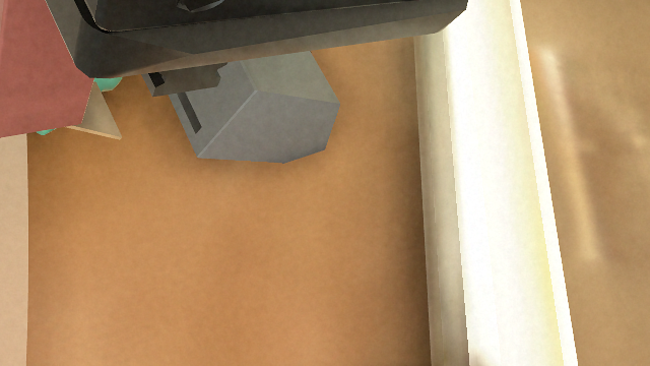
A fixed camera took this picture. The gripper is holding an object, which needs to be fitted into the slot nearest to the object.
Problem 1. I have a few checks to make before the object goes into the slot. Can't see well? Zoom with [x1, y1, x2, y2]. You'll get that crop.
[70, 30, 230, 190]
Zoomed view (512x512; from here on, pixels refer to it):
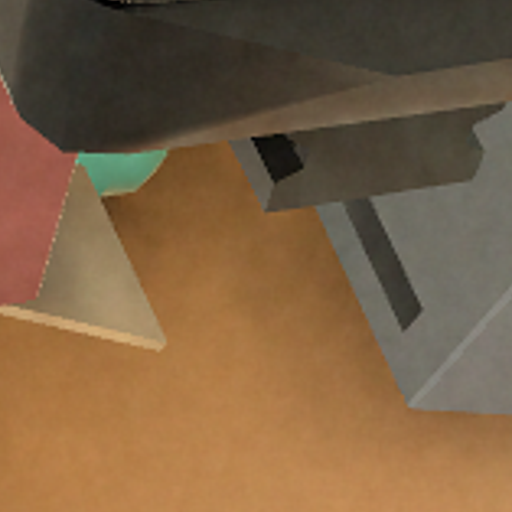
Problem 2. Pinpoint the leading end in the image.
[121, 257]
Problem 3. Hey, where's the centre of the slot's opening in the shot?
[369, 229]
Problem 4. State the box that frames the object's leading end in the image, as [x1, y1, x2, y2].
[76, 165, 167, 351]
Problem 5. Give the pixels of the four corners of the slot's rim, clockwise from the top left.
[337, 129], [423, 309], [403, 333], [318, 153]
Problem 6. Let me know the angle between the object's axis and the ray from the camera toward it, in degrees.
46°
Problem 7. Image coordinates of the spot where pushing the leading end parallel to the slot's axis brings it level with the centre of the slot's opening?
[351, 282]
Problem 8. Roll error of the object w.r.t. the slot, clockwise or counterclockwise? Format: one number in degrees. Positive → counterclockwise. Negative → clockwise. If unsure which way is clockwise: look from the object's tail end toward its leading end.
0
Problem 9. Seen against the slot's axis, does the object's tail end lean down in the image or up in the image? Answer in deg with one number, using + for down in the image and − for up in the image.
-7
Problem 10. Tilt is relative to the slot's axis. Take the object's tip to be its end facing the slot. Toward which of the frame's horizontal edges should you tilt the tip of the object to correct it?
Toward the top edge
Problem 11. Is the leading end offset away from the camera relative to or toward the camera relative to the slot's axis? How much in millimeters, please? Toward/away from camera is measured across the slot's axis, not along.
Away, 1.8 mm
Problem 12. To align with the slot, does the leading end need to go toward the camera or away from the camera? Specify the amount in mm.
Toward, 1.8 mm
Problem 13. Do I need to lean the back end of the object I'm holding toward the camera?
No.
